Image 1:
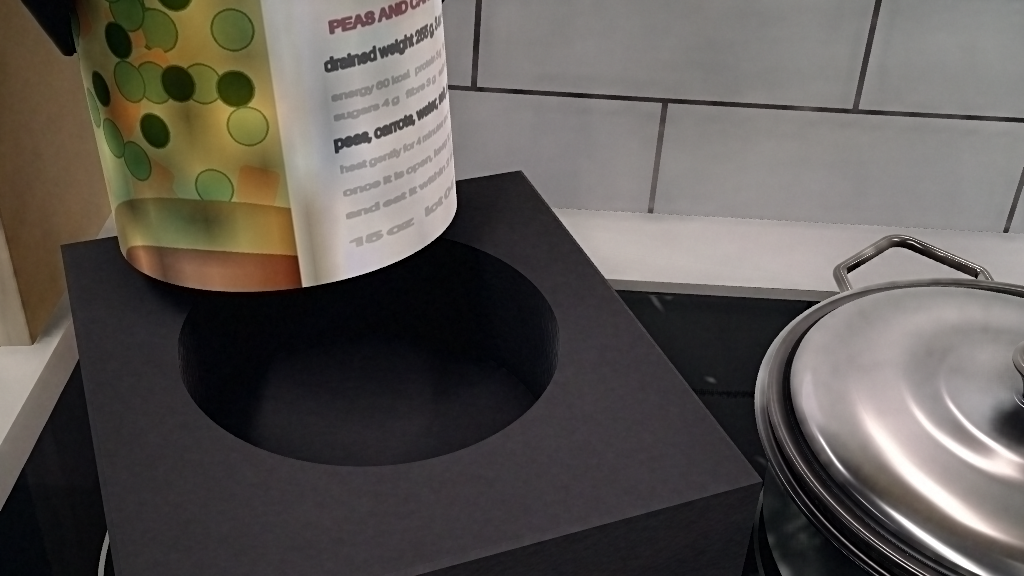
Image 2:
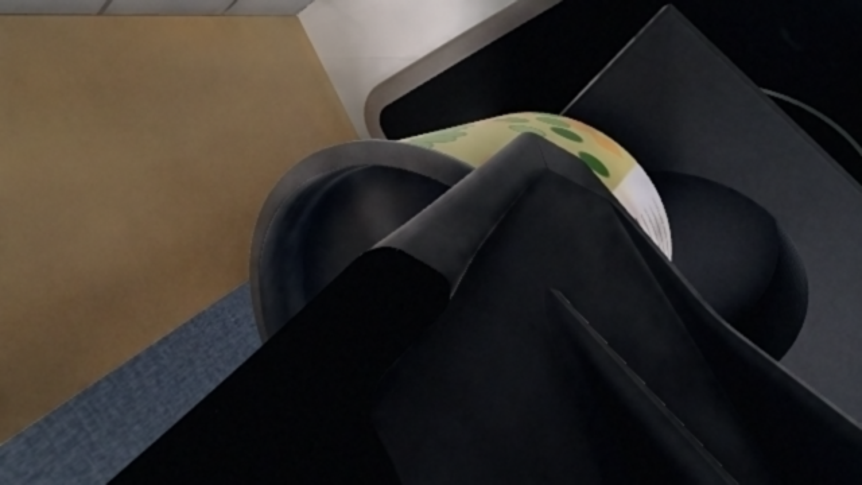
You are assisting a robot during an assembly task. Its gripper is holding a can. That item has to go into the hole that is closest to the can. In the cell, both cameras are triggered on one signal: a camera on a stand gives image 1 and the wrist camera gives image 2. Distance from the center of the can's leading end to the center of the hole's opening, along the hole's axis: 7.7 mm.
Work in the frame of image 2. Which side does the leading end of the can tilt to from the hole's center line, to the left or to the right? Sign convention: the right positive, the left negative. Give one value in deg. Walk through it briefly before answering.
Leading end at (526, 245)
10 mm back along its center line: (510, 259)
If it were straight, that would be at (516, 263)
The difference has a component of 6.7 px to the left
At about 4.4 px/mm, that's 6.7 / 4.4 = 1.5 mm
Its rear end leans asin(1.5 / 10) = 9° that way, so its leading end points to the right
=> 9

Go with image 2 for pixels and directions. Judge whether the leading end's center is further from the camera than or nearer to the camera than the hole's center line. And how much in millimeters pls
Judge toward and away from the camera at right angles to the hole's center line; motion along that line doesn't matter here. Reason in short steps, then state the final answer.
Image 2: leading end at (526, 245), hole at (638, 299)
Image 1: leading end at (291, 215), hole at (371, 333)
Let g be the gap along the axis, d the offset away from image 2's camera, and s the offset to the right in image 2
s ≈ -28.7 mm
In image 2 it looks -11.5 mm out along the axis: 0.52 g + 0.83 d + 0.19 s = -11.5
In image 1 it looks 23.0 mm out along the axis: 0.79 g - 0.47 d - 0.39 s = 23.0
Solving: g = 7.7 mm, d = -12.1 mm
=> 12.1 mm nearer

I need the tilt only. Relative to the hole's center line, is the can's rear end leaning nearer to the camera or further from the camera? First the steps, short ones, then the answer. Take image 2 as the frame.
Leading end at (526, 245)
10 mm back along its center line: (510, 259)
If it were straight, that would be at (516, 263)
The difference has a component of 2.6 px nearer to the camera
At about 3.8 px/mm, that's 2.6 / 3.8 = 0.7 mm
Its rear end leans asin(0.7 / 10) = 4° that way, so its leading end points further from the camera
=> nearer
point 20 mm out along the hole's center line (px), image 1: (369, 238)
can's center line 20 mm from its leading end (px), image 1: (276, 115)
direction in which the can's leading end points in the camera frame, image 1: [0.05, 0.88, 0.46]
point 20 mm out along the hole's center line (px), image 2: (638, 348)
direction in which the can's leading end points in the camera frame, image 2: [0.53, -0.32, 0.79]
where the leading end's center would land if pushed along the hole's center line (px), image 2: (532, 232)
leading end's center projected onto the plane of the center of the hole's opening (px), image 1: (293, 248)

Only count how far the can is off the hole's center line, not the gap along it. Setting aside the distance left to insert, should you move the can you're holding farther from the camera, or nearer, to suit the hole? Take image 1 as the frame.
Nearer

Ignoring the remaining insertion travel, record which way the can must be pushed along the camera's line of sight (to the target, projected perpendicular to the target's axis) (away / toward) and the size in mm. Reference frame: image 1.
Toward, 28.1 mm
